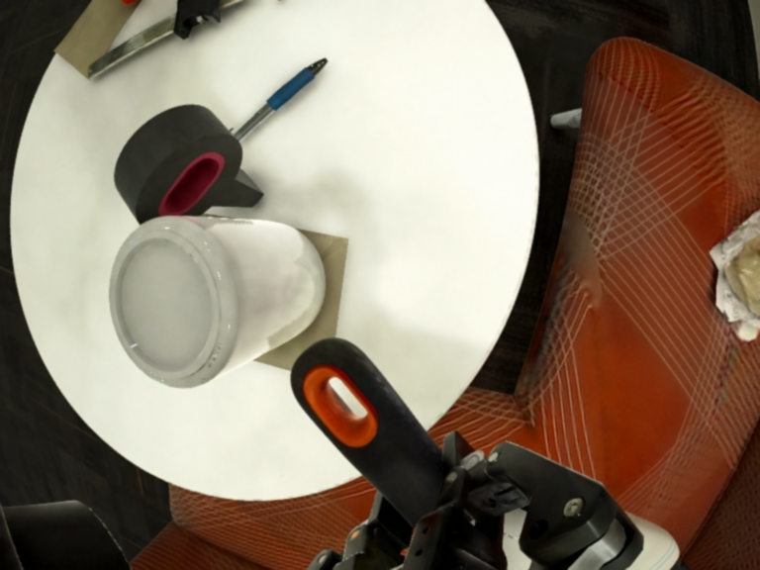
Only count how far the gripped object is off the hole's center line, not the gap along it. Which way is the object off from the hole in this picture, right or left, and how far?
Left, 9 mm

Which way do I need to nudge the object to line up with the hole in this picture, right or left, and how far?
Right, 9 mm

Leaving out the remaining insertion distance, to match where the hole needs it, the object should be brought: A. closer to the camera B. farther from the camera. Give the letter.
B
